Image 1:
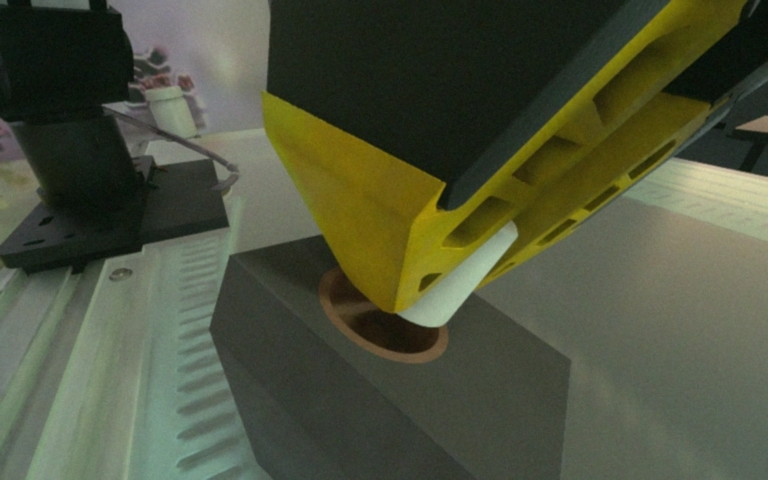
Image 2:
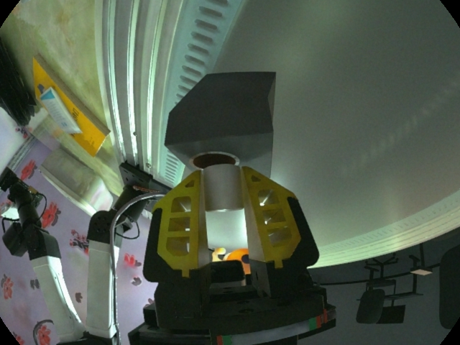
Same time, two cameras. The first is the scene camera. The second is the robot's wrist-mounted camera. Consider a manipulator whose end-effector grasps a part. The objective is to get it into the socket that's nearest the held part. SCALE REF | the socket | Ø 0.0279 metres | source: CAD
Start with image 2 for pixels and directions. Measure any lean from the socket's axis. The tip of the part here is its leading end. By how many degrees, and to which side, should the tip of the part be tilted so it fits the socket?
4° to the right
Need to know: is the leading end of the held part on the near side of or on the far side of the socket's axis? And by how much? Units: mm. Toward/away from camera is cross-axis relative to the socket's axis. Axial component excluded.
0 mm
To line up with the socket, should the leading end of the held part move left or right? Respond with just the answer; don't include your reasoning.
Left
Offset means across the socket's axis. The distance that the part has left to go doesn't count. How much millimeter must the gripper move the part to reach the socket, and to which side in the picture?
5 mm to the left
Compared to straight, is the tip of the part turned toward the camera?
Yes
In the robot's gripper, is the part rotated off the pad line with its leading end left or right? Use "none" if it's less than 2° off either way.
none
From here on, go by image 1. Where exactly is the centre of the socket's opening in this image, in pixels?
x=385, y=306
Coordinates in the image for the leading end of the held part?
x=406, y=287
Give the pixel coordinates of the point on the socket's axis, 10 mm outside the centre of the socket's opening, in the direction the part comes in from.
x=403, y=273
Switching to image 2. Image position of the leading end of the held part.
x=221, y=169
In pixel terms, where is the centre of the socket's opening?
x=214, y=162
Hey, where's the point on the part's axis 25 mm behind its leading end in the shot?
x=224, y=209
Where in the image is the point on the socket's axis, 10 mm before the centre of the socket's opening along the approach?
x=214, y=177
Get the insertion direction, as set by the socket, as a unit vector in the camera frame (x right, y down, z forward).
[-0.03, -0.94, 0.34]
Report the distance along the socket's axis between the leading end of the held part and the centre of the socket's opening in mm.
5 mm
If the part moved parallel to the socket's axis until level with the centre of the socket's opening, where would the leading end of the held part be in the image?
x=221, y=162
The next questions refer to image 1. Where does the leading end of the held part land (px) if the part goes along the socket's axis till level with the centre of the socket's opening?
x=398, y=303
